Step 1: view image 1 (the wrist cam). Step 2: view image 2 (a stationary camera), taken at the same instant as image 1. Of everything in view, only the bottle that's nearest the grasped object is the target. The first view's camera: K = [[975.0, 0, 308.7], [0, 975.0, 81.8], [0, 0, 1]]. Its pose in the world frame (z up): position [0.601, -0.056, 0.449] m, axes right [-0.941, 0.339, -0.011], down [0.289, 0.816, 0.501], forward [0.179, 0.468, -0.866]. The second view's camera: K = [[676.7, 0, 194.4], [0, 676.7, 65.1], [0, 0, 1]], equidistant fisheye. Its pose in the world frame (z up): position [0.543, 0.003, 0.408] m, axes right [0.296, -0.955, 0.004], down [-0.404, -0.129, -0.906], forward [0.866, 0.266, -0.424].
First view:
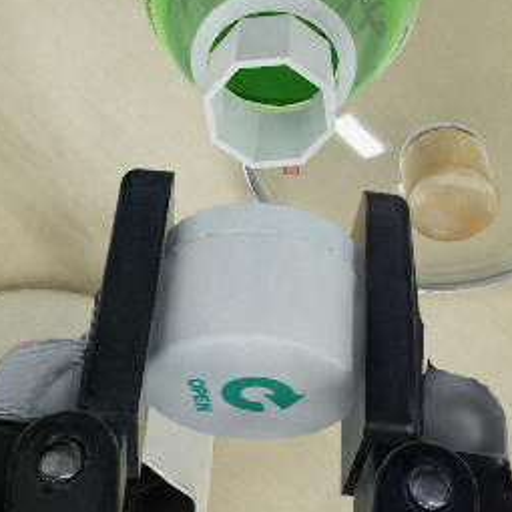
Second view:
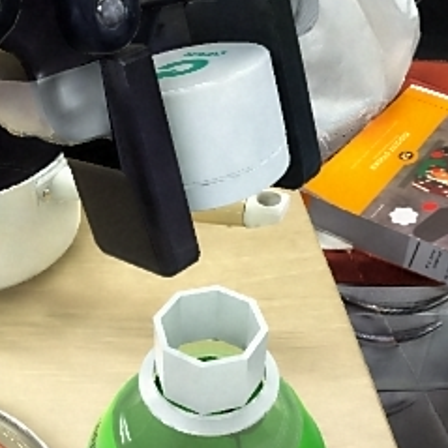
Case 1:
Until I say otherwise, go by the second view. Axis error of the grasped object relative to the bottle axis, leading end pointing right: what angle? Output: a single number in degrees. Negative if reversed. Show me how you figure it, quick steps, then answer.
Leading end at (208, 174)
20 mm back along its center line: (185, 68)
If it were straight, that would be at (210, 74)
The difference has a component of 25.6 px left
At about 5.94 px/mm, that's 25.6 / 5.94 = 4.3 mm
Its rear end leans asin(4.3 / 20) = 12° that way, so its leading end points right
So: +12
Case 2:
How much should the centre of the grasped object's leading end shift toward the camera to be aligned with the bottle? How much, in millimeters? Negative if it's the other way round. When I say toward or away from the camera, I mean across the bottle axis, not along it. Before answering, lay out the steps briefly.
The second view: leading end at (208, 174), bottle at (209, 323)
The first view: leading end at (260, 261), bottle at (269, 115)
Let g be the gap along the axis, d the offset away from the second view's camera, and s the offset to the right in the second view
s ≈ -0.9 mm
In the second view it looks 26.8 mm out along the axis: 0.68 g + 0.73 d = 26.8
In the first view it looks 0.5 mm across the axis (right is positive): -0.76 d - 0.65 s = 0.5
Solving: g = 39.3 mm, d = 0.1 mm
So: +0.1
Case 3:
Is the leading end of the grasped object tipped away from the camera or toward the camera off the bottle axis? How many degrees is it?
toward, 11°
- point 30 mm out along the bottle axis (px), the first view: (260, 218)
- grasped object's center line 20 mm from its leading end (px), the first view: (249, 390)
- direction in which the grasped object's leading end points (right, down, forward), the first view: [0.04, -0.72, 0.69]
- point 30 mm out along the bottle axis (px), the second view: (212, 214)
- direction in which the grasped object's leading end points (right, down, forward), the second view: [0.21, 0.95, 0.23]
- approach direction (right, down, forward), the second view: [0.00, 0.91, 0.42]
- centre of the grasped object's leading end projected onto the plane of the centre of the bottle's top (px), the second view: (205, 323)
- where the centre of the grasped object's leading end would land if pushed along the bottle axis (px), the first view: (272, 119)
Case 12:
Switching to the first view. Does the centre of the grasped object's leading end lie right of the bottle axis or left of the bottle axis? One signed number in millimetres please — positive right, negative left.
+0.5
